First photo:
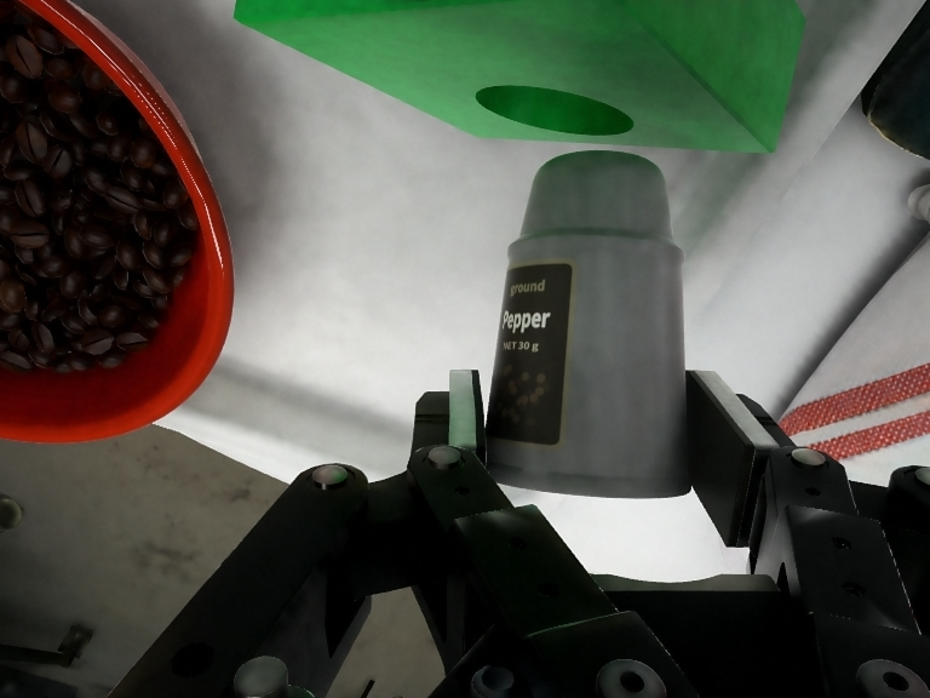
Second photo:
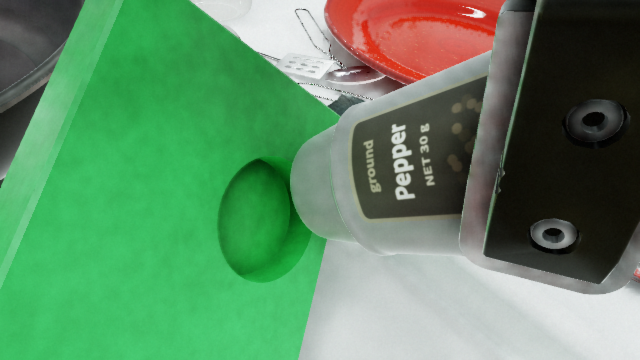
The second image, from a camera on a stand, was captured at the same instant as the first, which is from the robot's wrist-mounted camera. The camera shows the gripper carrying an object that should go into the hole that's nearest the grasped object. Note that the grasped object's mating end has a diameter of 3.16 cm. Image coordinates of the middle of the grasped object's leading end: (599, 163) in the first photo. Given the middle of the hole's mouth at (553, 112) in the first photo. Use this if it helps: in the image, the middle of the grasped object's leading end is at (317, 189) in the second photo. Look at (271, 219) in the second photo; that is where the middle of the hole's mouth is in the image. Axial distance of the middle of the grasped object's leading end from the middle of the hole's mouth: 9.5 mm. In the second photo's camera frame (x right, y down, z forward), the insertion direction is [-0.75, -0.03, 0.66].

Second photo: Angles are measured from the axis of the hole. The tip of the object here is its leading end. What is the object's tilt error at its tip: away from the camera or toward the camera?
The tip is off by 2° toward the camera.

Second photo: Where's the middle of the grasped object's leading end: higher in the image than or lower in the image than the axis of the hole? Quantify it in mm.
higher, 9.8 mm

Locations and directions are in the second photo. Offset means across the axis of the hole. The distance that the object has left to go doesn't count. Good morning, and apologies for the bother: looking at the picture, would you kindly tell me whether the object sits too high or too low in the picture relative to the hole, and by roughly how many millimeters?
Too high, by 9.8 mm

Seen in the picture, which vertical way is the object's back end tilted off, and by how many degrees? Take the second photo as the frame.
Up, 11°

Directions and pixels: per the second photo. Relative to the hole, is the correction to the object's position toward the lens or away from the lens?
Toward the lens

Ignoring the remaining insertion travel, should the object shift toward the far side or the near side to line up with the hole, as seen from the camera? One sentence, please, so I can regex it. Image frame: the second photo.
It should shift toward the near side.
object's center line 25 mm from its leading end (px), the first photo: (593, 274)
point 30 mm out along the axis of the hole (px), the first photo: (526, 243)
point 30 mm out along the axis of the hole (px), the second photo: (356, 230)
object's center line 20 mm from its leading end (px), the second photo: (377, 178)
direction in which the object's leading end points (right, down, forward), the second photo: [-0.77, 0.15, 0.62]
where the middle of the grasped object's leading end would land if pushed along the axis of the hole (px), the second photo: (294, 187)
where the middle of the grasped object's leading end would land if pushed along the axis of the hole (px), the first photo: (608, 121)
